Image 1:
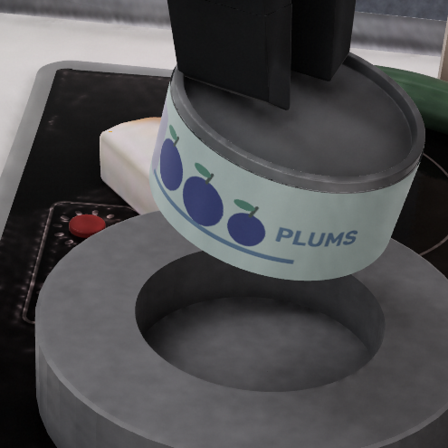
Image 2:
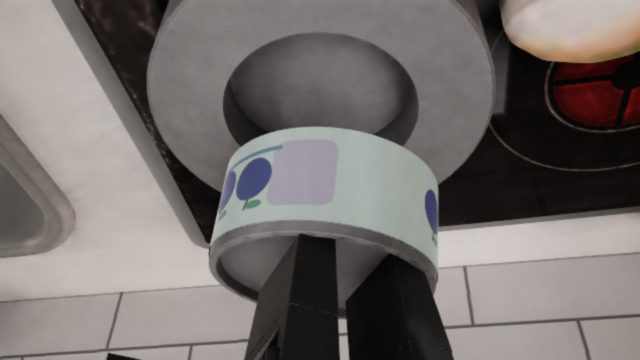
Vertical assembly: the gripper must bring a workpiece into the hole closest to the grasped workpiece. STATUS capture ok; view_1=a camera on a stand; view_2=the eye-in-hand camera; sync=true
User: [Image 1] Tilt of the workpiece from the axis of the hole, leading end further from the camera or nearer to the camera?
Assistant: further

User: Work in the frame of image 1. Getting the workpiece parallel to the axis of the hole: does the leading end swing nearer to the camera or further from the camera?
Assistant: nearer

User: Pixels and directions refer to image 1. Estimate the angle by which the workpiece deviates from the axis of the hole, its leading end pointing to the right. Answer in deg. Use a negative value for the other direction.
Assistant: -9.3

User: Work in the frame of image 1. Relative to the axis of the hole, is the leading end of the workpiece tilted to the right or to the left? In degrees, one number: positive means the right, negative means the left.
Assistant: -9.3

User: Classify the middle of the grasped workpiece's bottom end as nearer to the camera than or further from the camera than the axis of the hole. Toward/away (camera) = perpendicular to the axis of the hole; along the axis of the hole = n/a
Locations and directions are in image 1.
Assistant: further

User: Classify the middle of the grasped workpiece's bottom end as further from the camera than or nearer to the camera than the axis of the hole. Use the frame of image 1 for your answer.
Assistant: further
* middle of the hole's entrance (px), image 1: (261, 313)
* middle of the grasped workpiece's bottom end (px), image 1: (273, 196)
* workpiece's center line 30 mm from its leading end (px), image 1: (302, 100)
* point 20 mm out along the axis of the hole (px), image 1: (268, 251)
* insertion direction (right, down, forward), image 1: [-0.14, 0.82, 0.55]
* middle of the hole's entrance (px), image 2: (320, 115)
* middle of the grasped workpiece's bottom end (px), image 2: (331, 189)
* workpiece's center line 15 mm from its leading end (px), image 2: (326, 234)
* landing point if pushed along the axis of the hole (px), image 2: (331, 113)
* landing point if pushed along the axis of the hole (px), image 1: (262, 305)
